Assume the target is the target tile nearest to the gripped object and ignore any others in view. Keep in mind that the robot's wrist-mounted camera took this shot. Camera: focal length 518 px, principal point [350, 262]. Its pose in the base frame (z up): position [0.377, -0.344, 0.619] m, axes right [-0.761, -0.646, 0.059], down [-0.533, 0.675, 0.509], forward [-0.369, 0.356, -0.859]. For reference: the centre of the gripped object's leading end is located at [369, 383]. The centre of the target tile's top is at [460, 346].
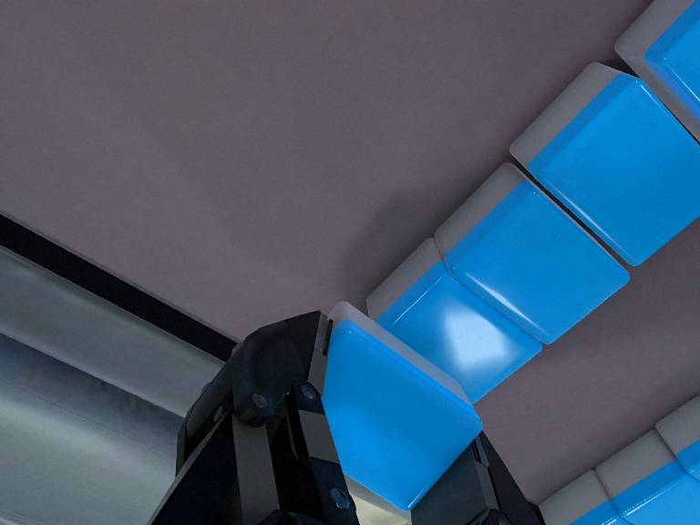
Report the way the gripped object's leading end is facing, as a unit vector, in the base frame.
[-0.18, 0.23, -0.96]
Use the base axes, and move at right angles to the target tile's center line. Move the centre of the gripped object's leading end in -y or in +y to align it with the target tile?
-y
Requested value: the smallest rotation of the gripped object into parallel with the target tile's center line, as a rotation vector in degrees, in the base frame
[-13, -11, 0]
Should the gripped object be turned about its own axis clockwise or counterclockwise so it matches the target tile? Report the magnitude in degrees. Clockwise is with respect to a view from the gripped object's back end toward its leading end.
Clockwise, 1 degree
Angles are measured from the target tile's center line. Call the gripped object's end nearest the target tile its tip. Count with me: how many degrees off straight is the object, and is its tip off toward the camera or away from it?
16 degrees, away from the camera.
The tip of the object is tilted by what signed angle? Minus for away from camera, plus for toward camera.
-16°
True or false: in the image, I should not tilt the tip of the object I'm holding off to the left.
True
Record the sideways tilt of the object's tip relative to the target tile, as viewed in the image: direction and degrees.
Left, 5°
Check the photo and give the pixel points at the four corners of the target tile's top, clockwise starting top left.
[370, 344], [446, 272], [547, 349], [471, 408]
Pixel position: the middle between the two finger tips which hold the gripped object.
[371, 394]
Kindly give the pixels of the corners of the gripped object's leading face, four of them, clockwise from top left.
[341, 296], [461, 383], [394, 461], [273, 382]
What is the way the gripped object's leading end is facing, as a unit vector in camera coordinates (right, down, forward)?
[-0.07, -0.23, 0.97]
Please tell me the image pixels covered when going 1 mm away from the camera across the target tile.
2.2
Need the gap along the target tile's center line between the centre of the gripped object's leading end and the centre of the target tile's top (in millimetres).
10.0 mm
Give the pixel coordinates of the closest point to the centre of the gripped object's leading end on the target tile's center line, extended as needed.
[467, 366]
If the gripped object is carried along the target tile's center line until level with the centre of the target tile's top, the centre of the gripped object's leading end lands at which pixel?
[366, 362]
